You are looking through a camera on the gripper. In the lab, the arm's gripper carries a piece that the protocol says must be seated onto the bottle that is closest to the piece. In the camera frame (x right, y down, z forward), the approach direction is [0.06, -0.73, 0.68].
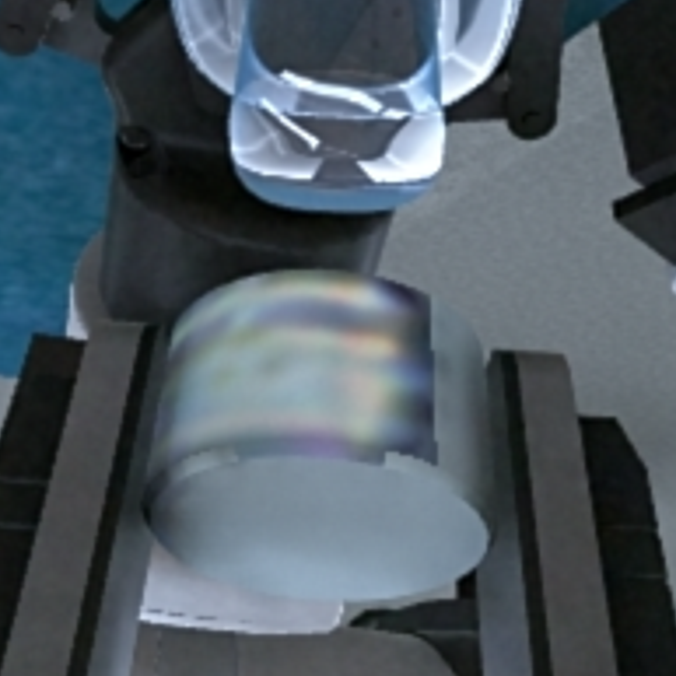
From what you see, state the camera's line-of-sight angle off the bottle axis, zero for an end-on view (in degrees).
51

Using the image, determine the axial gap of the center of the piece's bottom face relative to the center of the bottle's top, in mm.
24

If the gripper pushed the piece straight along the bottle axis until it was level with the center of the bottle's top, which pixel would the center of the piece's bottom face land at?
(334, 182)

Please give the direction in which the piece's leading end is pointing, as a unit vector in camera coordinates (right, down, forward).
[0.06, -0.69, 0.72]

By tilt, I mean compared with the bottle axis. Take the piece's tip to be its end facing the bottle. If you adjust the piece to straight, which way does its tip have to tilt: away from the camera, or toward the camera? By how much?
Toward the camera, 3 degrees

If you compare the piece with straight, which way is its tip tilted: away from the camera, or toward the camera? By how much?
Away from the camera, 3 degrees

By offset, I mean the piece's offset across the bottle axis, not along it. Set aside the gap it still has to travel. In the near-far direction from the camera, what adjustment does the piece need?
Move it nearer the camera.

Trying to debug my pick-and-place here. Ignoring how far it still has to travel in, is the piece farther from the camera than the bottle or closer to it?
Farther

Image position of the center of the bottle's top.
(335, 148)
